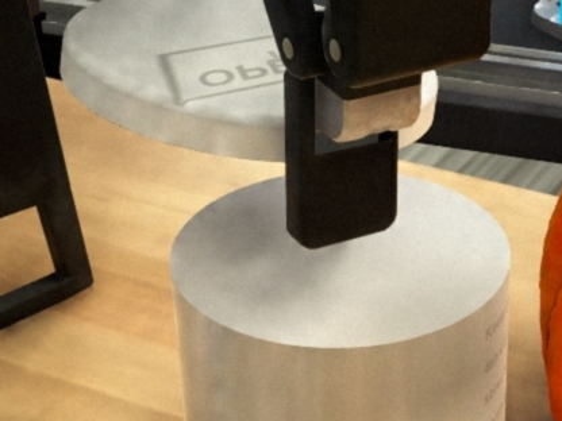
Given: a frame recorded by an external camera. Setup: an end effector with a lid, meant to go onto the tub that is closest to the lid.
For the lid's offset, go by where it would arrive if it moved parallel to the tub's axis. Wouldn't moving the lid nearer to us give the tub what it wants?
Yes
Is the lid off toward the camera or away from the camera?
away from the camera
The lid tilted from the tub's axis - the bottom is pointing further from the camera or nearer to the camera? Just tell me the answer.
Nearer
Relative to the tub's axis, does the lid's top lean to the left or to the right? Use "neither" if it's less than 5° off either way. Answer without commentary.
Right
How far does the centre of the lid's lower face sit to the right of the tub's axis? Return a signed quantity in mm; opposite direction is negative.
-18.0
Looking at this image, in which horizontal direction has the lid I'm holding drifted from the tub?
To the left.
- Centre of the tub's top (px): (339, 250)
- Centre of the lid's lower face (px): (248, 87)
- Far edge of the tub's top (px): (333, 168)
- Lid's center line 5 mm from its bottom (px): (251, 65)
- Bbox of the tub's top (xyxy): [169, 168, 511, 348]
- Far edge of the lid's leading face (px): (247, 27)
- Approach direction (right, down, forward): [0.02, 0.85, 0.53]
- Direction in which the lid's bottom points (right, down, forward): [-0.15, 0.89, 0.43]
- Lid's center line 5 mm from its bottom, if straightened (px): (247, 65)
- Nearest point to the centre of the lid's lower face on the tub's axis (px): (336, 114)
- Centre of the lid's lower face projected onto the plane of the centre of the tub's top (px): (256, 220)
